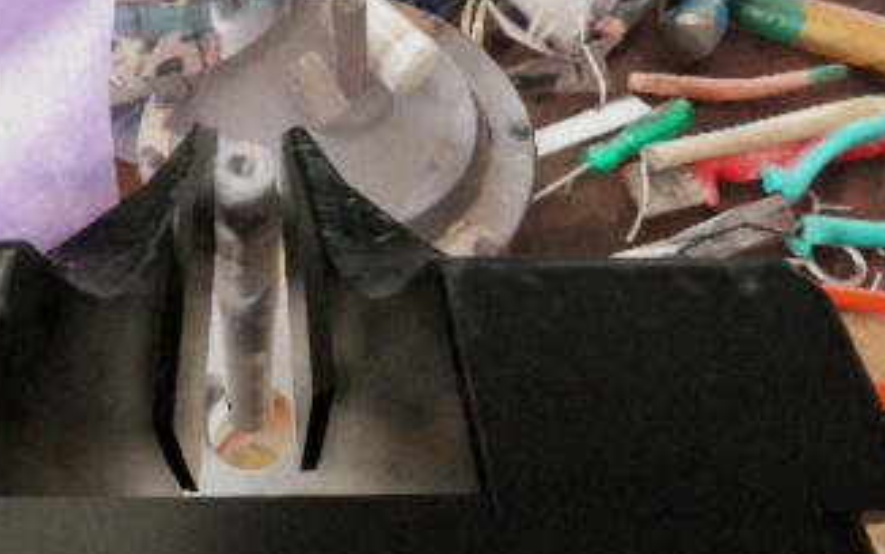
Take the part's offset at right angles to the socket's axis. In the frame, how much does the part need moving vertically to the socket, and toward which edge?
2.0 mm, toward the bottom edge
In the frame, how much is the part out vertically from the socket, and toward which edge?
2.0 mm, toward the top edge
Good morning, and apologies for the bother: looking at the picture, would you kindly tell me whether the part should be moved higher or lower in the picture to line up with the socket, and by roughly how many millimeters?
Lower, by 2.0 mm
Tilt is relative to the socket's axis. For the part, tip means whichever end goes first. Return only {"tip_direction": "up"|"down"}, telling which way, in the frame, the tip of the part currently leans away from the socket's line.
{"tip_direction": "down"}
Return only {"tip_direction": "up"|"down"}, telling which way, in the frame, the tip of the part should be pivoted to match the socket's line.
{"tip_direction": "up"}
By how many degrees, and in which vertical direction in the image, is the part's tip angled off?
7° down
